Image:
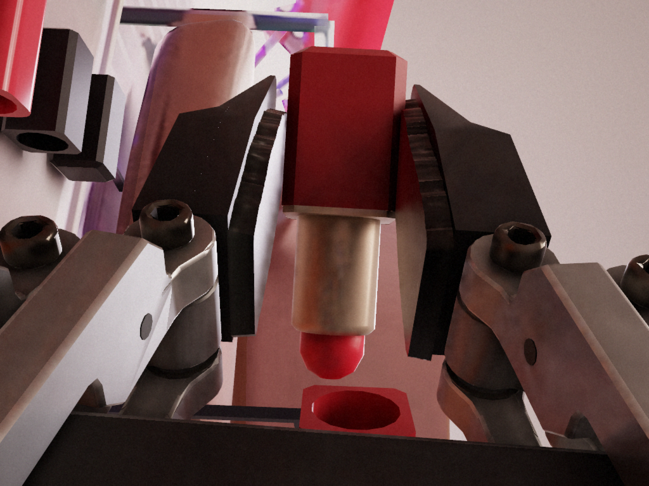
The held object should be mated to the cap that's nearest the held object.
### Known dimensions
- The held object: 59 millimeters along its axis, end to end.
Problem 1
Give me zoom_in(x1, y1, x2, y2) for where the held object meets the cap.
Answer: zoom_in(180, 146, 520, 486)
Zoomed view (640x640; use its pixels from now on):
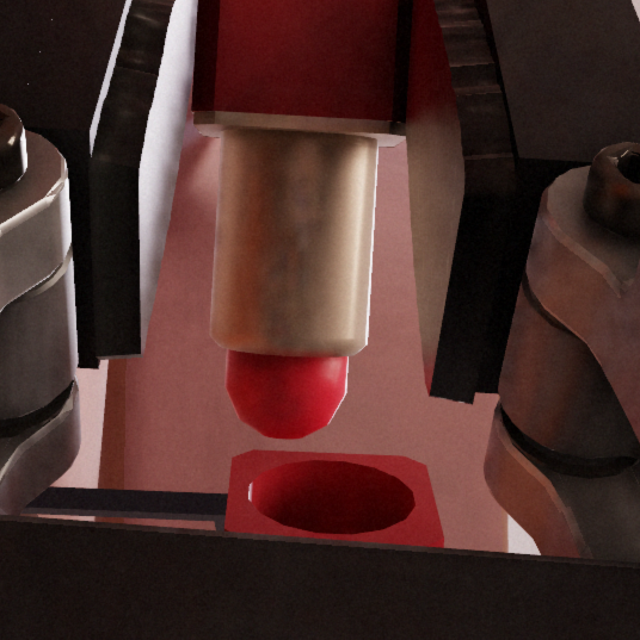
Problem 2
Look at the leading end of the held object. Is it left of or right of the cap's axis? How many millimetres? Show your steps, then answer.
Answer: Leading end at (282, 435), cap at (331, 495)
Gap along the axis ≈ 6.4 mm
Pushed straight in, it lands at (280, 496)
Its miss has a component of 51.2 px left
Scale that way ≈ 10.06 px/mm
Offset = 51.2 / 10.06 = 5.1 mm
So: 5.1 mm left
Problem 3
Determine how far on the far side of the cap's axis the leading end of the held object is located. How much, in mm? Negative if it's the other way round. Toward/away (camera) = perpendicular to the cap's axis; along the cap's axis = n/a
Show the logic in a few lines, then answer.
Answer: Leading end at (282, 435), cap at (331, 495)
Gap along the axis ≈ 6.4 mm
Pushed straight in, it lands at (280, 496)
Its miss has a component of 4.2 px closer to the camera
Scale that way ≈ 4.43 px/mm
Offset = 4.2 / 4.43 = 0.9 mm
So: -0.9
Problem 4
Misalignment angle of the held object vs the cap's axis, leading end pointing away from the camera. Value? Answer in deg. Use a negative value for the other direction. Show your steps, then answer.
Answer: If it were straight, the held object would be seen about 67° from end-on
It's seen about 81° from end-on
Its back end leans 81 - 67 = 14° farther from the camera, so its leading end points closer to the camera
So: -14
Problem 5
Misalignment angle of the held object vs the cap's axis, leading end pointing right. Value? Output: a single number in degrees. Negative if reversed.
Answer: -1
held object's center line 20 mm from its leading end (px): (294, 232)
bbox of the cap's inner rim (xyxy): [248, 460, 414, 534]
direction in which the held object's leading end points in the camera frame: [-0.06, 1.00, -0.03]
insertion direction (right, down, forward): [-0.04, 0.98, 0.20]
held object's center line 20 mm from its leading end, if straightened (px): (291, 238)
